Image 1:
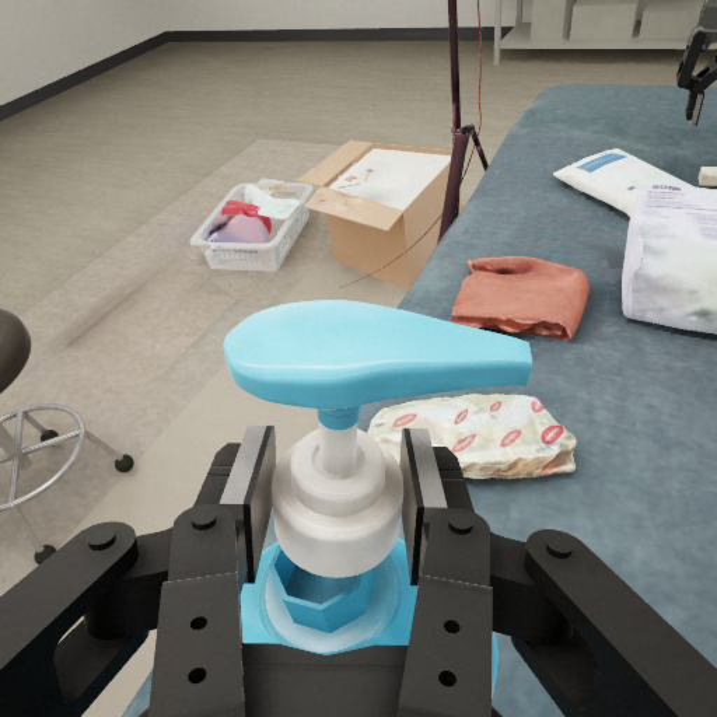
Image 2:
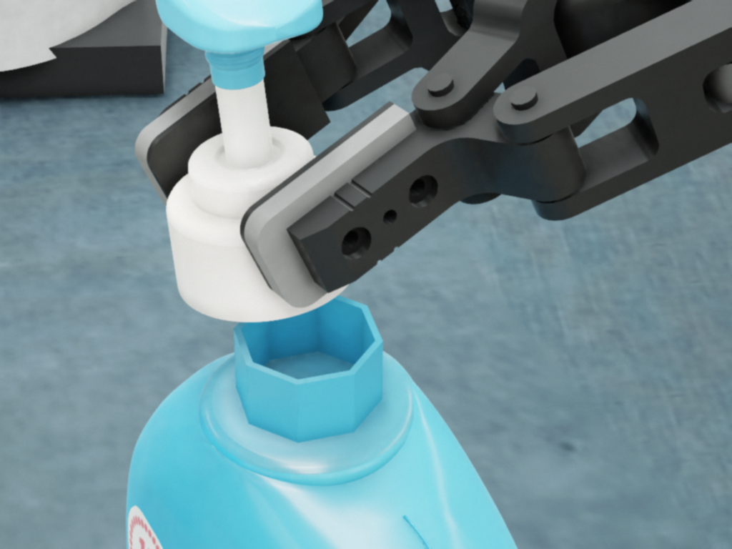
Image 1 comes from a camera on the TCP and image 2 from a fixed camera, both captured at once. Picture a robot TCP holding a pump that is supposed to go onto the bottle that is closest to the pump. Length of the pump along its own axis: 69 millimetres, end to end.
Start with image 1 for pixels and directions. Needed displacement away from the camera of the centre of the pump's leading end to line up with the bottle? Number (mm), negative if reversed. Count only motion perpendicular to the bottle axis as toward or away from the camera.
-2.4
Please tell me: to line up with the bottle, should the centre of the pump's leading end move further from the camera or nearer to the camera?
nearer
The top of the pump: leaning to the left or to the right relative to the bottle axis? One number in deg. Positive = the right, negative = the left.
9
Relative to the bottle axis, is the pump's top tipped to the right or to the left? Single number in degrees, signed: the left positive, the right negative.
-9
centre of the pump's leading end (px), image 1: [337, 518]
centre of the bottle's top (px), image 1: [319, 559]
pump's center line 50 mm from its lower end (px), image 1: [338, 393]
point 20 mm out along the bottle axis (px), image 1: [306, 522]
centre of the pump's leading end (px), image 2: [266, 272]
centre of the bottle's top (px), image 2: [308, 334]
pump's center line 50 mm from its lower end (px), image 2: [233, 44]
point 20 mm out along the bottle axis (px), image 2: [306, 256]
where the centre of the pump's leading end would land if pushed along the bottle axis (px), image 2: [268, 323]
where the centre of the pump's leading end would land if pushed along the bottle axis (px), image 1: [344, 542]
